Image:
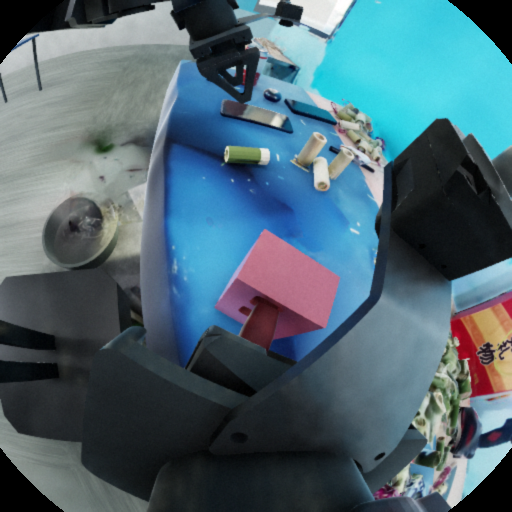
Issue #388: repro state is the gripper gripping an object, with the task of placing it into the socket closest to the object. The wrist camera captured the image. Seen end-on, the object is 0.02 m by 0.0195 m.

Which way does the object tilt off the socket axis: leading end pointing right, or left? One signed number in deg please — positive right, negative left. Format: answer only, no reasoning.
-3
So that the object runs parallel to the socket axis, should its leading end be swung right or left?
right
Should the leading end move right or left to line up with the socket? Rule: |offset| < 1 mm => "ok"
left
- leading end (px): (266, 309)
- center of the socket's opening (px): (265, 306)
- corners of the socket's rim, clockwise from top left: (247, 302), (257, 294), (285, 310), (272, 316)
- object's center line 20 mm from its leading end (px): (256, 335)
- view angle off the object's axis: 70 deg
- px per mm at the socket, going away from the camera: 0.5
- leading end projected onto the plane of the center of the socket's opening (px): (268, 305)
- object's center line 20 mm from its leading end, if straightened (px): (254, 335)
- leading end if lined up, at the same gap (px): (263, 309)
